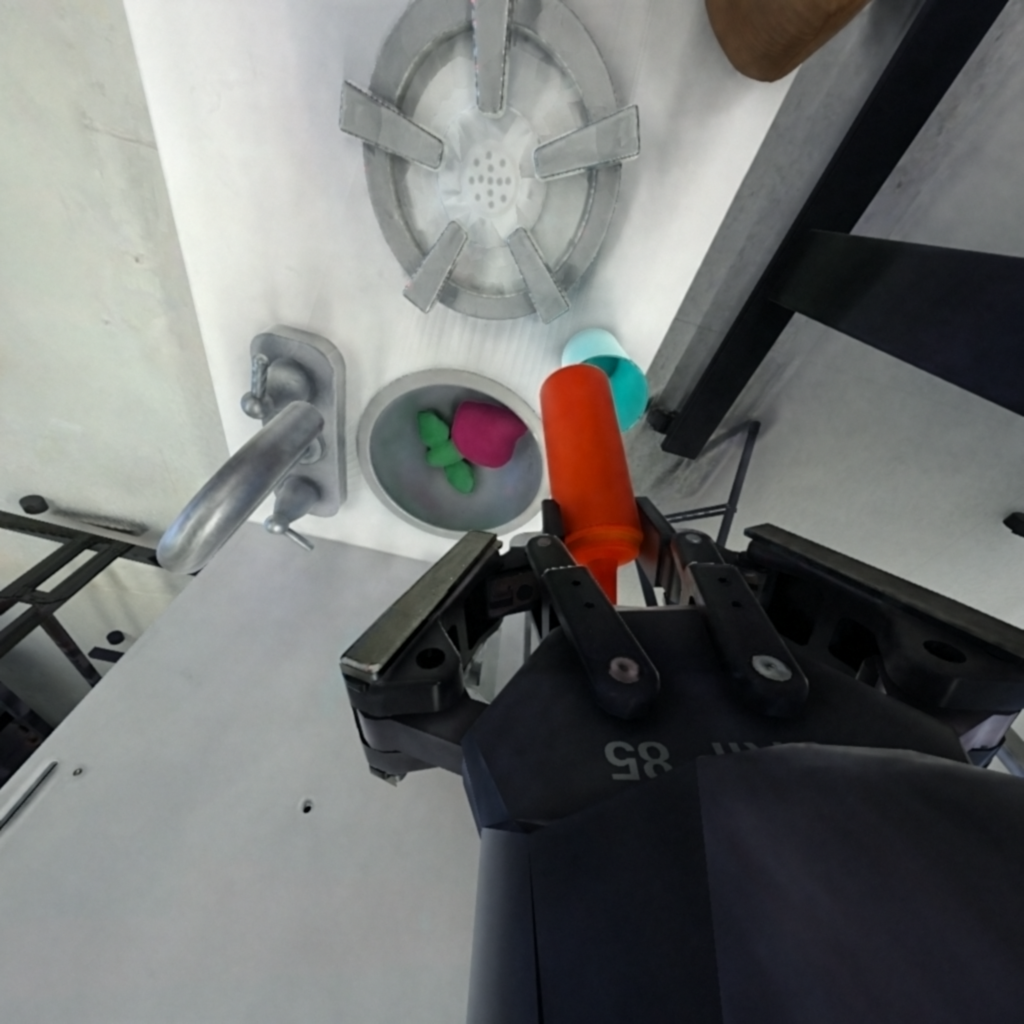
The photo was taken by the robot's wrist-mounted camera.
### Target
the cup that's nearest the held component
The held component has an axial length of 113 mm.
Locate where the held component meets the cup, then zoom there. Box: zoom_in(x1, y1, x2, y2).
zoom_in(280, 190, 760, 670)
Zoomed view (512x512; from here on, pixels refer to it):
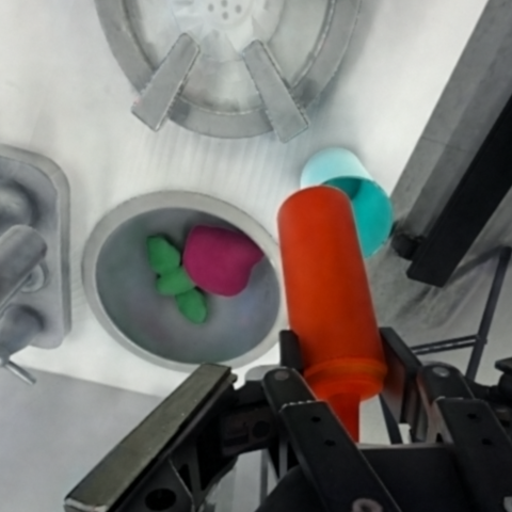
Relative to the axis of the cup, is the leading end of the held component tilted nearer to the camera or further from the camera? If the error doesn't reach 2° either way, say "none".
nearer
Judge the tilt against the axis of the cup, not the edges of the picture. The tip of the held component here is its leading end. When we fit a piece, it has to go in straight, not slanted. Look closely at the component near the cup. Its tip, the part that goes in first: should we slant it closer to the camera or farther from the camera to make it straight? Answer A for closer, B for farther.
B
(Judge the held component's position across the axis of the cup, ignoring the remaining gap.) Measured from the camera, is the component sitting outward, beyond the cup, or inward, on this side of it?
Inward
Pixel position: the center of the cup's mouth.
(343, 224)
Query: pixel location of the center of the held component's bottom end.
(313, 214)
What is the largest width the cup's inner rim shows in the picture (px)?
96
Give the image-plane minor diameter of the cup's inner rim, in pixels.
84
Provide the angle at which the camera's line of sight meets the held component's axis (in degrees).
45
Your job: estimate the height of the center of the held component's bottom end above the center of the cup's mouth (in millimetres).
9.6
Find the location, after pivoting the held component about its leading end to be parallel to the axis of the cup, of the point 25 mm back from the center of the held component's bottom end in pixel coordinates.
(316, 237)
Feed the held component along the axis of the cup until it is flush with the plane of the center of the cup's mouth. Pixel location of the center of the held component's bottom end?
(312, 206)
